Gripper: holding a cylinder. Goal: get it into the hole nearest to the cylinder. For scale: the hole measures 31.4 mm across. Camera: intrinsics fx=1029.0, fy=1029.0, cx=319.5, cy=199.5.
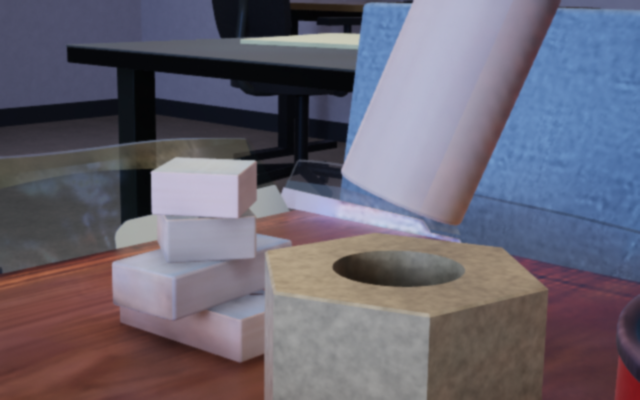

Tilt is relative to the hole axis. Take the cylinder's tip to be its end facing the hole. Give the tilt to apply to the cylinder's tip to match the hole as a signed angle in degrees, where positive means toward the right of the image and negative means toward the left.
+22°

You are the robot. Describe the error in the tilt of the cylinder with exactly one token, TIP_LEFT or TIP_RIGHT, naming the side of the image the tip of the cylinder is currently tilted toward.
TIP_LEFT

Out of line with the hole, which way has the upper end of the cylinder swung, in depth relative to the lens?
Away from the lens

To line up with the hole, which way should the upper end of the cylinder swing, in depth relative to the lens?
Toward the lens
